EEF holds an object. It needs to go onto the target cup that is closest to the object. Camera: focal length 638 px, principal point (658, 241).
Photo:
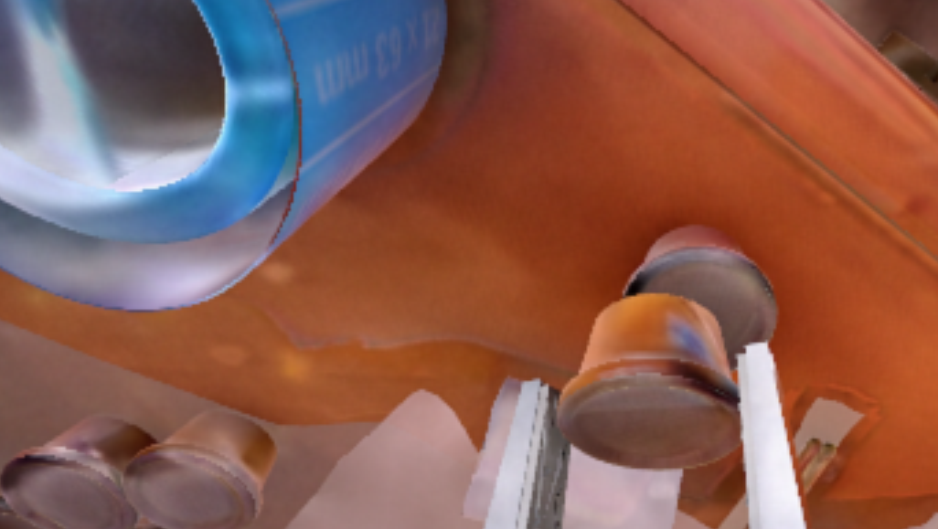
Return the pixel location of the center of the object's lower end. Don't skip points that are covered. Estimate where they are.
(657, 330)

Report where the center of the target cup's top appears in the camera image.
(698, 320)

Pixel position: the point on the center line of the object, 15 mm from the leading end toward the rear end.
(655, 385)

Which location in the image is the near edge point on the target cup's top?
(698, 252)

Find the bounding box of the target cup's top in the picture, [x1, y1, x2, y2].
[620, 252, 777, 381]

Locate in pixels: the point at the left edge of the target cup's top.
(619, 322)

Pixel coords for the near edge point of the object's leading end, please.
(654, 290)

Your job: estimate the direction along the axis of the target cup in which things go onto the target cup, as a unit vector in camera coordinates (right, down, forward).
[0.02, -0.49, 0.87]

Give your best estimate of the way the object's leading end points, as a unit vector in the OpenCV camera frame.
[0.03, -0.72, 0.69]

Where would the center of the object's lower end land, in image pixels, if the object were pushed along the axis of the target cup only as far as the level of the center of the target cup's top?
(657, 301)

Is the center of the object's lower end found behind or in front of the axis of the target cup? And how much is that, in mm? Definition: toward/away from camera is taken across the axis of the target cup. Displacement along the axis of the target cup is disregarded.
6 mm in front

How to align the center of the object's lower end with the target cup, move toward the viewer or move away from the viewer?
away

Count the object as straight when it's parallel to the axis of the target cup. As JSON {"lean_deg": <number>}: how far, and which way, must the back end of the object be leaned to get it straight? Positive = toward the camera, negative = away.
{"lean_deg": 17}

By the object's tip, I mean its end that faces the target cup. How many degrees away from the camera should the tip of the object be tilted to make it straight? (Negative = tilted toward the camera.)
17°
